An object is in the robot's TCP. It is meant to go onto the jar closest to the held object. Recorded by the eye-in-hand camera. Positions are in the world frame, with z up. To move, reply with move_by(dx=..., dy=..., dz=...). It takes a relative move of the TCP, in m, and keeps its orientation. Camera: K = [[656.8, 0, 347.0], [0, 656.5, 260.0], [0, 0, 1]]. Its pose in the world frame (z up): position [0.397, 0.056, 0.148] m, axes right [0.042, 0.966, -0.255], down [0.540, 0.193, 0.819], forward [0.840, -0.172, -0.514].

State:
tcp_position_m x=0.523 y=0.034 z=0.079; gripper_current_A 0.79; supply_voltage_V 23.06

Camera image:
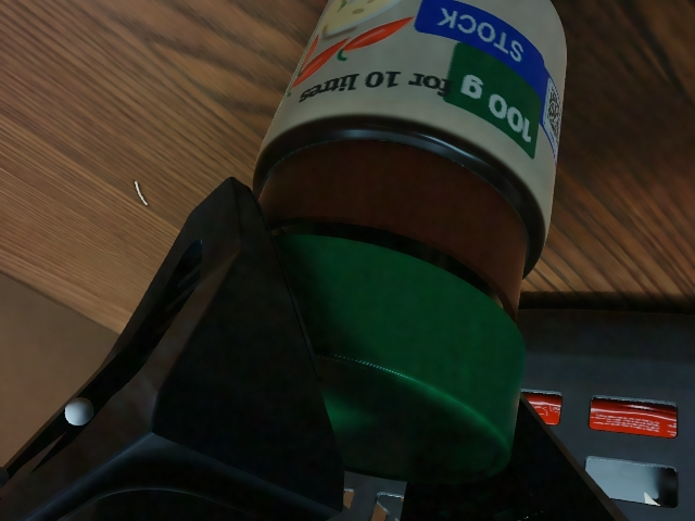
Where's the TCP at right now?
x=0.523 y=0.034 z=0.079
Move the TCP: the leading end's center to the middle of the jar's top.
move_by(dx=-0.003, dy=0.001, dz=-0.005)
